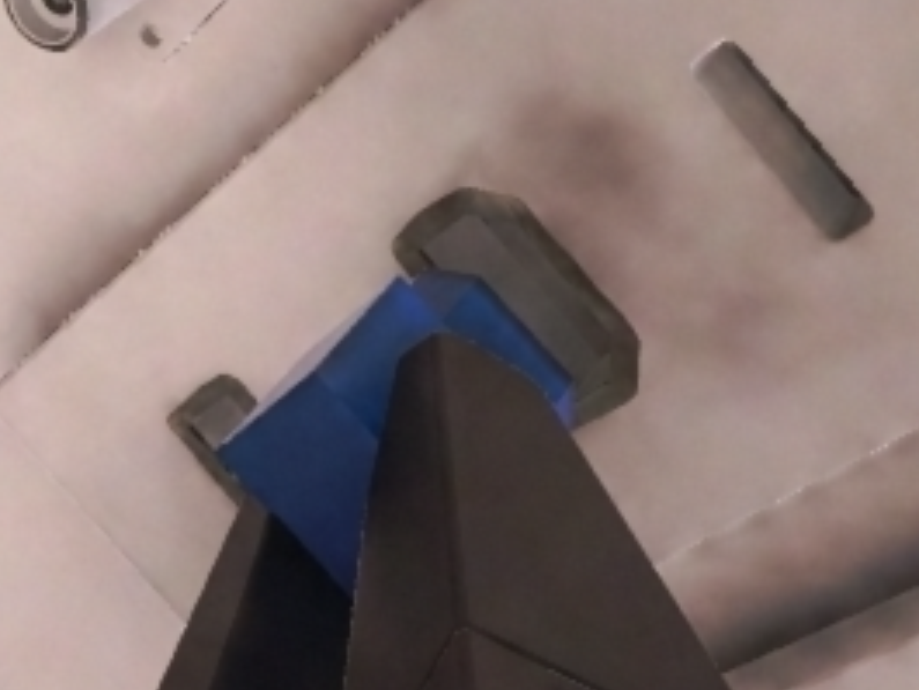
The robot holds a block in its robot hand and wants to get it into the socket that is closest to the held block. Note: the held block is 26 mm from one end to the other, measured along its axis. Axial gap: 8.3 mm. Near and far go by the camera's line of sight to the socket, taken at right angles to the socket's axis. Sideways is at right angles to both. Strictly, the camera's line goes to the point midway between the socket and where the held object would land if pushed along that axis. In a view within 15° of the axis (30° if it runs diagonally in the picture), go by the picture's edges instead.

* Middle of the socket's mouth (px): (525, 307)
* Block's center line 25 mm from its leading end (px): (364, 517)
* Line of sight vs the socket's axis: 39°
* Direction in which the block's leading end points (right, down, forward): [0.44, -0.49, 0.75]
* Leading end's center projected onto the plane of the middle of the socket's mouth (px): (532, 306)
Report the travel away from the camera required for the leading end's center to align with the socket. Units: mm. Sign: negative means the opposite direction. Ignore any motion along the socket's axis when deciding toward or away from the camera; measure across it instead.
1
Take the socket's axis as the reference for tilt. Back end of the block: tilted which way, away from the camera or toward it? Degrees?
Toward the camera, 5°
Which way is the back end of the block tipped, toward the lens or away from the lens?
Toward the lens
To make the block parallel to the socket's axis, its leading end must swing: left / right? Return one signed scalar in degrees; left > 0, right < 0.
-1
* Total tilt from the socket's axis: 5°
